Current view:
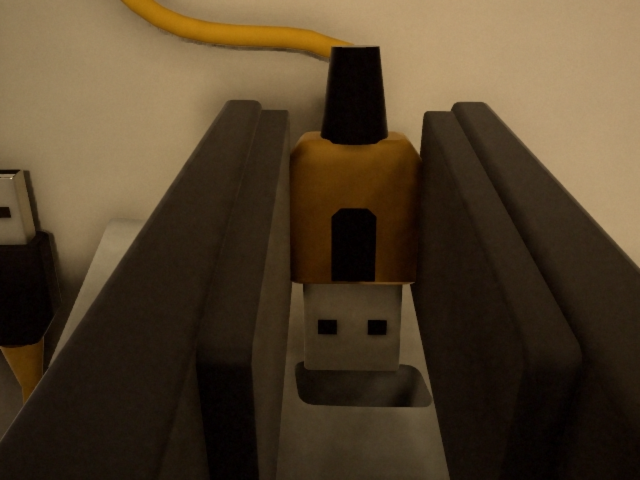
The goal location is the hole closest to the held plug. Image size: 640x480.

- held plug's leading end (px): (351, 361)
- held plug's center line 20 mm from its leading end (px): (353, 214)
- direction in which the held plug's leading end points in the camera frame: [0.01, 0.94, 0.34]
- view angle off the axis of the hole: 52.8 degrees
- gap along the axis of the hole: 3 mm
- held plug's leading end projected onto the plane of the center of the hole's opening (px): (347, 379)
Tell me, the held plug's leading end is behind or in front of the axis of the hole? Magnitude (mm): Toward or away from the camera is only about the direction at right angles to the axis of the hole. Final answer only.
0 mm
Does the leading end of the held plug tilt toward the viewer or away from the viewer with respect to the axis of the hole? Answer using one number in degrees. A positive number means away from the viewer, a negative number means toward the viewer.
-3.8
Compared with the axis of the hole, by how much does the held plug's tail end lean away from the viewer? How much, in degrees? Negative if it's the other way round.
3.8
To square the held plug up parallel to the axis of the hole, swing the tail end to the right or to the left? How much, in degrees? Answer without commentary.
9.2 degrees right
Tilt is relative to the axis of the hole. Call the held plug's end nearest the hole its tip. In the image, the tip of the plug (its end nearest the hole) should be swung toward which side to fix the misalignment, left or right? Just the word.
left
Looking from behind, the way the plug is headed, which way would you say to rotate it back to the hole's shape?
Counterclockwise.
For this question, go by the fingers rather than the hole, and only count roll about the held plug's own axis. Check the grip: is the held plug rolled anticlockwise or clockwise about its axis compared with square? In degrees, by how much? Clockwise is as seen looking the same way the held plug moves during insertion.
1.4 degrees clockwise
